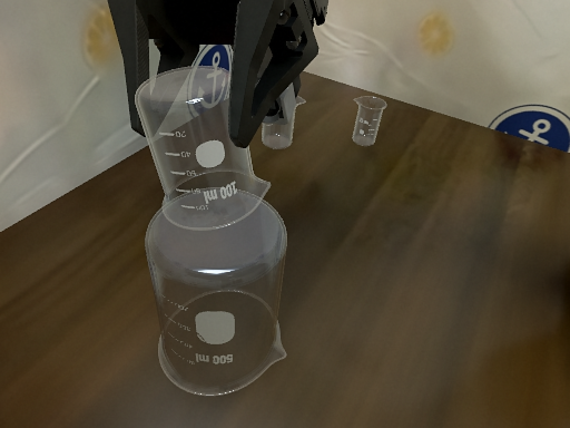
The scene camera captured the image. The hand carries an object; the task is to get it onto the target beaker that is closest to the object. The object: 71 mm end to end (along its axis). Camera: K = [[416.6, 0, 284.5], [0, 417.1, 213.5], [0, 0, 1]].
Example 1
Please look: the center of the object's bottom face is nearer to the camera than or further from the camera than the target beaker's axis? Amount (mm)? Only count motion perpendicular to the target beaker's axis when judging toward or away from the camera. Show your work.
Lower end at (217, 197), target beaker at (217, 224)
Gap along the axis ≈ 17.9 mm
Pushed straight on, it lands at (217, 219)
Its miss has a component of 5.0 px further from the camera
Scale that way ≈ 1.09 px/mm
Offset = 5.0 / 1.09 = 4.6 mm
Answer: Further, 4.6 mm
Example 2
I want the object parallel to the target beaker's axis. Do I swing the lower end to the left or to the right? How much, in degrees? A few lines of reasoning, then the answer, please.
Lower end at (217, 197)
50 mm back along its center line: (199, 119)
If it were straight, that would be at (215, 121)
The difference has a component of 15.9 px to the left
At about 1.97 px/mm, that's 15.9 / 1.97 = 8.1 mm
Its rear end leans asin(8.1 / 50) = 9° that way, so its lower end points to the right
Answer: Left, 9 degrees
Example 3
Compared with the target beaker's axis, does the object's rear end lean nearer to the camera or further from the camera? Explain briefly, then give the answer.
If it were straight, the object would be seen about 51° from end-on
It's seen about 55° from end-on
Its rear end leans 55 - 51 = 4° further from the camera, so its lower end points nearer to the camera
Answer: Further
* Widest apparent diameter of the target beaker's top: 128 px
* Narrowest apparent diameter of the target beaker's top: 86 px
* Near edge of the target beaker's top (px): (218, 272)
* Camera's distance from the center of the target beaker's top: 25.9 cm
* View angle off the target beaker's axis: 47 degrees
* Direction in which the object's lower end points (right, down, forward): [0.09, 0.78, 0.62]
